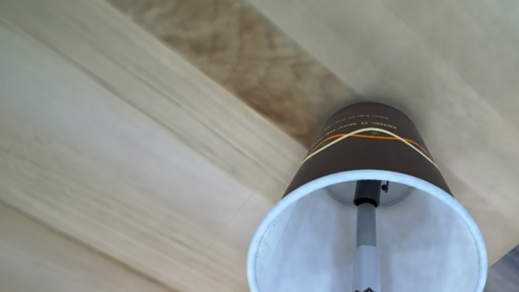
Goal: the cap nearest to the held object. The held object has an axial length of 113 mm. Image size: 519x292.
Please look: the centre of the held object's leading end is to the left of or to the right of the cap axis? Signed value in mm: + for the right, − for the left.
0
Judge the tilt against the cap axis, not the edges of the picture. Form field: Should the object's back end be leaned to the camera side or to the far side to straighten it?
The back end should be leaned 21° to the far side.
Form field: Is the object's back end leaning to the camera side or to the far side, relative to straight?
The back end leans 21° to the camera side.
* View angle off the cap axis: 63 degrees
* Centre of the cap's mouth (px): (366, 203)
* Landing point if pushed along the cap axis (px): (367, 204)
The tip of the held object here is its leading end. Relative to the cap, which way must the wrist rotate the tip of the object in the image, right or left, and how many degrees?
Right, 5 degrees
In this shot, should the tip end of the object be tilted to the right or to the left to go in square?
It should be tilted to the right.
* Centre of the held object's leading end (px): (366, 210)
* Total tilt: 22 degrees
